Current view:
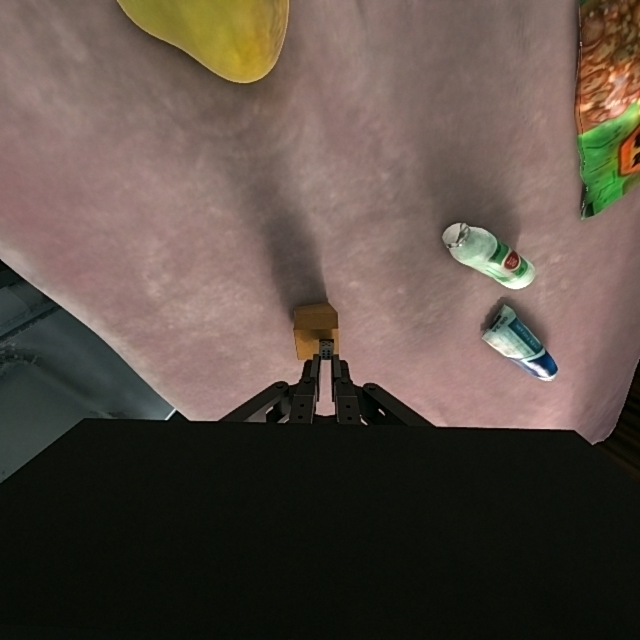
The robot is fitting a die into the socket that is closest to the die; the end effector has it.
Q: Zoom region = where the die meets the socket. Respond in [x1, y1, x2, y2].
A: [260, 300, 360, 400]
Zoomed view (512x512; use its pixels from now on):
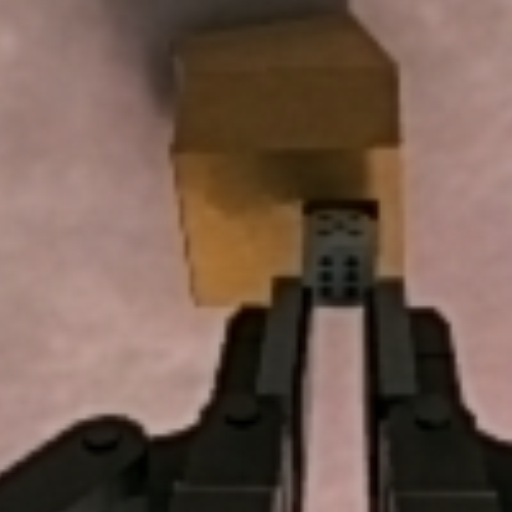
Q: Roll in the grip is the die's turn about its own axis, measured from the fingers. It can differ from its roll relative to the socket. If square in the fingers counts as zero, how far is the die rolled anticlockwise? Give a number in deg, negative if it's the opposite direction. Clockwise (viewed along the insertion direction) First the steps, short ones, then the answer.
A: Across its leading end, its midline runs from (303, 241) to (375, 243)
Square in the fingers, that would run from (303, 241) to (375, 242)
So it's rolled about 1° clockwise
Answer: -1
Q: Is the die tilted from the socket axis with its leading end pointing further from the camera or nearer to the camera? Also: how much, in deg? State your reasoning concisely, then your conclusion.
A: If it were straight, the die would be seen about 42° from end-on
It's seen about 27° from end-on
Its rear end leans 42 - 27 = 15° nearer to the camera, so its leading end points further from the camera
Answer: 15° further
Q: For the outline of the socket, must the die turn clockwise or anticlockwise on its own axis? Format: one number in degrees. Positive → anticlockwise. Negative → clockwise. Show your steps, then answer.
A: Across its leading end, its midline runs from (303, 241) to (375, 243)
Matched to the socket, that would run from (303, 243) to (375, 241)
So it's rolled about 3° clockwise
Answer: +3
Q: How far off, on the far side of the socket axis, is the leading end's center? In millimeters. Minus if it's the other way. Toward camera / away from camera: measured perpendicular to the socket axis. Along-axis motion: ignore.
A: +0.2
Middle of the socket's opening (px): (340, 228)
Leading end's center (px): (339, 242)
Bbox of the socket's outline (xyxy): [298, 196, 380, 257]
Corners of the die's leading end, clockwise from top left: (304, 208), (377, 210), (375, 275), (303, 273)
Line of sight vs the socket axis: 41°
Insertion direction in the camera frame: [0.03, -0.58, 0.81]
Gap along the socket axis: 3.5 mm
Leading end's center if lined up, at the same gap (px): (340, 241)
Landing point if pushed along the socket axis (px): (339, 228)
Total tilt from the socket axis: 15°
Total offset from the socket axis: 0.2 mm
